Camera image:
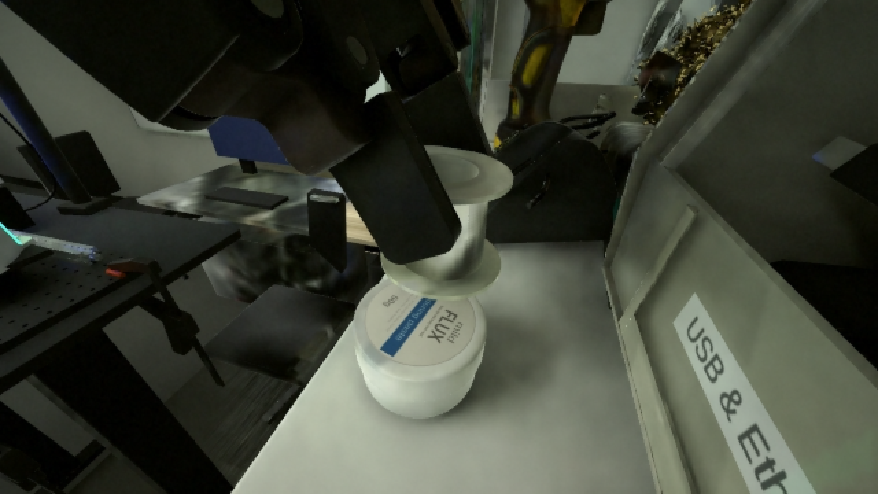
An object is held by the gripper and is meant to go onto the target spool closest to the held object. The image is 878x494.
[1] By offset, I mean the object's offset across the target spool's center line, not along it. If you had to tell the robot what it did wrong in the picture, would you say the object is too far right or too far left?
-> I'd say it's too far right.
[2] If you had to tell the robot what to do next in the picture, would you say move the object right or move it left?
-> I'd say move it left.
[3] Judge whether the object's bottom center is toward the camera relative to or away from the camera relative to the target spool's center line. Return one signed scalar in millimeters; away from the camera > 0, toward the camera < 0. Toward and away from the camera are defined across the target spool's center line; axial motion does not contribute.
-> -1.3
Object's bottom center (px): (440, 257)
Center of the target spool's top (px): (420, 314)
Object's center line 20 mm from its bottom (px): (443, 206)
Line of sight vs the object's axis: 54.2°
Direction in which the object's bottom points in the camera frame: [-0.04, 0.83, 0.56]
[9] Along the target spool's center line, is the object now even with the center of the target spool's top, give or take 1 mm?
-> No
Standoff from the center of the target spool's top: 30.2 mm
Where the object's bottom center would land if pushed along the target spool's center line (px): (438, 316)
